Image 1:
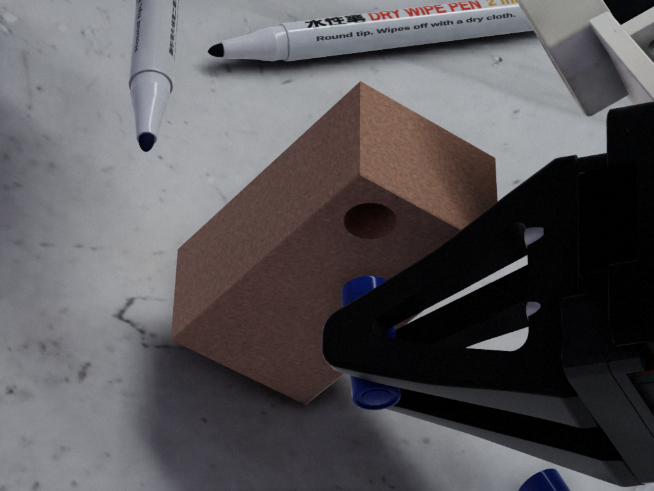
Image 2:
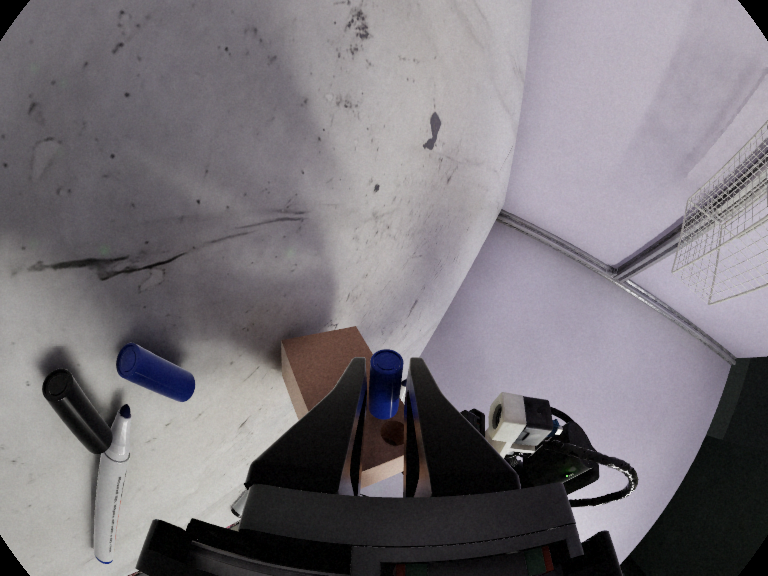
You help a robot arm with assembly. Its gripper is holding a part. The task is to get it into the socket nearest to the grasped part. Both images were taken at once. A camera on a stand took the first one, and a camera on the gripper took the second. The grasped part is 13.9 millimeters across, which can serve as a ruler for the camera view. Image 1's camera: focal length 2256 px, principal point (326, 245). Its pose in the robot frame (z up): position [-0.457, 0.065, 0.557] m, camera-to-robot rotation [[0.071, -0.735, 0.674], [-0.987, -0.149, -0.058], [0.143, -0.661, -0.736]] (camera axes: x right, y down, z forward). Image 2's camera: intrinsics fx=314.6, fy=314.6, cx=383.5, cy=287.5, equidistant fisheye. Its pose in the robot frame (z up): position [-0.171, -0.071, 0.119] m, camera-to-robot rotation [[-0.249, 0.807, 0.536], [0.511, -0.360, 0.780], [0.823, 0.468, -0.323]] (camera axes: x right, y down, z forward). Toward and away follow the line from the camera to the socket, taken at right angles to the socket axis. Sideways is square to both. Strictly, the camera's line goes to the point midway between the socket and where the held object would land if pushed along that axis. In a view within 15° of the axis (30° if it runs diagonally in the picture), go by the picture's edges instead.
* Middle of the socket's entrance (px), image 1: (370, 221)
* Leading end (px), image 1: (366, 289)
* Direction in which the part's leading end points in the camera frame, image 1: [-0.07, -0.84, 0.54]
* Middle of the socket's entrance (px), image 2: (394, 432)
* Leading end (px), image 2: (383, 406)
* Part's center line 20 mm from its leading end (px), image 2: (385, 382)
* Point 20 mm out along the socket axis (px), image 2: (405, 413)
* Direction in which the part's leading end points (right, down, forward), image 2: [-0.04, 0.80, 0.60]
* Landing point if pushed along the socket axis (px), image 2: (376, 422)
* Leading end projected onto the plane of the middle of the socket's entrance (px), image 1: (366, 247)

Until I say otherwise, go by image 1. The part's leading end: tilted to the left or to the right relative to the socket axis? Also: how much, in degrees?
4.6° left

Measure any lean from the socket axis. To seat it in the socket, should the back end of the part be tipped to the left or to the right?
left

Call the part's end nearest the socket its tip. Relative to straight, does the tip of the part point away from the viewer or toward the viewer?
toward

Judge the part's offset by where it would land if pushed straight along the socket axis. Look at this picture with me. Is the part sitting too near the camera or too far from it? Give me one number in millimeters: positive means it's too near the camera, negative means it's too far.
-11 mm
